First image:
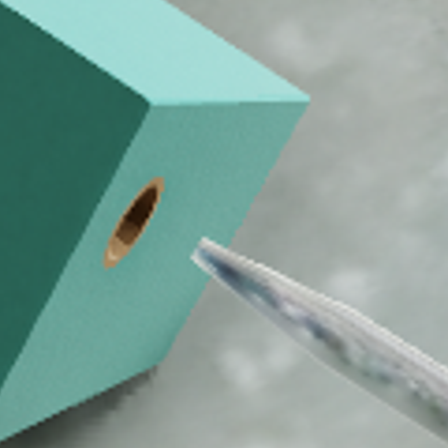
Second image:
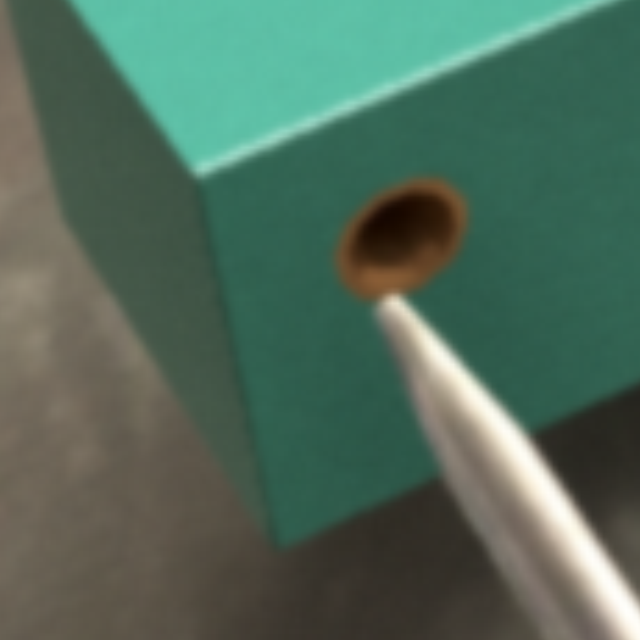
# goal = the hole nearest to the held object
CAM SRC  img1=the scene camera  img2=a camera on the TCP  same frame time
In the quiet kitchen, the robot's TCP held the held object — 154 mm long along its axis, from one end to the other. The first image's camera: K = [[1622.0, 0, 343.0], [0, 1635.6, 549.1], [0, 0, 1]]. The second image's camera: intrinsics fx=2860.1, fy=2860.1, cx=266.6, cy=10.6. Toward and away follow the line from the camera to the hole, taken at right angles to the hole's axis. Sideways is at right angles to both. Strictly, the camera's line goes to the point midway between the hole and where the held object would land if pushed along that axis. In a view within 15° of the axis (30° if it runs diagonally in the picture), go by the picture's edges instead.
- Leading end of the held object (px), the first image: x=198, y=249
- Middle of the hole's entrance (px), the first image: x=133, y=223
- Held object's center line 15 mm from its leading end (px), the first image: x=348, y=344
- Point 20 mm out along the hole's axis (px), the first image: x=324, y=350
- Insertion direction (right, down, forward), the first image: [-0.83, -0.55, 0.04]
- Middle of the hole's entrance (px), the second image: x=402, y=240
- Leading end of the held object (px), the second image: x=389, y=309
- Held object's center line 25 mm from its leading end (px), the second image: x=574, y=593
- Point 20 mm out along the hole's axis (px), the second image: x=562, y=445
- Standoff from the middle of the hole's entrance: 7.0 mm
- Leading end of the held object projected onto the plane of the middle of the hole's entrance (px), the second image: x=337, y=240
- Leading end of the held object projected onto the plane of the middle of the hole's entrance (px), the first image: x=129, y=203

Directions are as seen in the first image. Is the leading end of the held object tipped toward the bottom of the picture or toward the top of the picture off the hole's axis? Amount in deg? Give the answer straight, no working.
Down, 1 degree

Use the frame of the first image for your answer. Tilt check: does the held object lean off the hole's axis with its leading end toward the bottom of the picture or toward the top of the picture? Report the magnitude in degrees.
Down, 1 degree

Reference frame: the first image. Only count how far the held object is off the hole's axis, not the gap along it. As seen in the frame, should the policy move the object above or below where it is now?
Below

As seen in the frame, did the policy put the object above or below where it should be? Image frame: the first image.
Above

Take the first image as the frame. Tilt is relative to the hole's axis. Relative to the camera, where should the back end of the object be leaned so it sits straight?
Away from the camera

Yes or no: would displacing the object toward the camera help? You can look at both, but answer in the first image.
No

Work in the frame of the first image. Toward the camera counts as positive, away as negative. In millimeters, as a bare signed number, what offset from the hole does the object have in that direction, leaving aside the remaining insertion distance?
4.7
